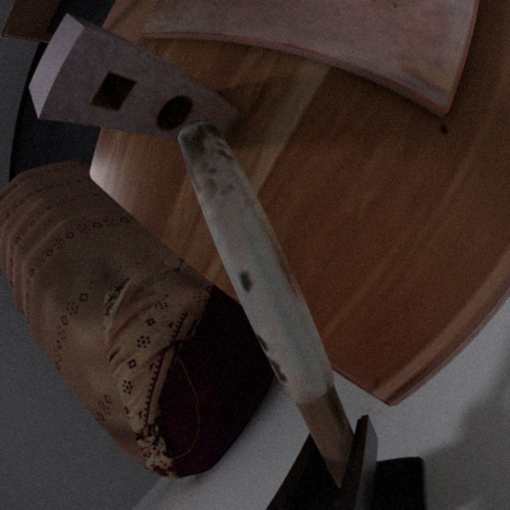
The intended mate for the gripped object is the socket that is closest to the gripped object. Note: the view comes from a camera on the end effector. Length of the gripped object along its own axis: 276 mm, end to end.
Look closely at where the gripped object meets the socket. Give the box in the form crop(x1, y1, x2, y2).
crop(90, 60, 330, 300)
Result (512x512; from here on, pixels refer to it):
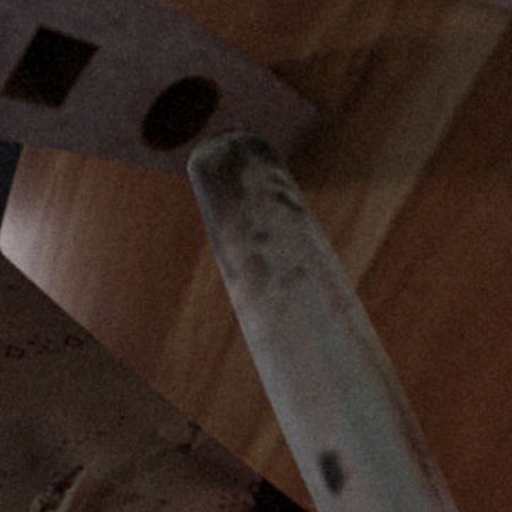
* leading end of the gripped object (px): (226, 149)
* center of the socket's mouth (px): (180, 114)
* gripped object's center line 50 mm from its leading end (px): (295, 302)
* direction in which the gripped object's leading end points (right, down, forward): [-0.41, -0.90, 0.14]
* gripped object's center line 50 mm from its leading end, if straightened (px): (348, 275)
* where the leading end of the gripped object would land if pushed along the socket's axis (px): (171, 95)
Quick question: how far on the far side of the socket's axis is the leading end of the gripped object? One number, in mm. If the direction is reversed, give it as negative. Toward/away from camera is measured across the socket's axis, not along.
-9.9
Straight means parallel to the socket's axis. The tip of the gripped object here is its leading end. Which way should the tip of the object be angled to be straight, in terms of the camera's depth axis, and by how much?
Toward the camera, 7°
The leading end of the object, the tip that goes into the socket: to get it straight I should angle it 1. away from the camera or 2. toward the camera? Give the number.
2
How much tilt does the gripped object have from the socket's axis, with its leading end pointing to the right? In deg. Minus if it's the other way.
15
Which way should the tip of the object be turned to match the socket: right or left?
Left
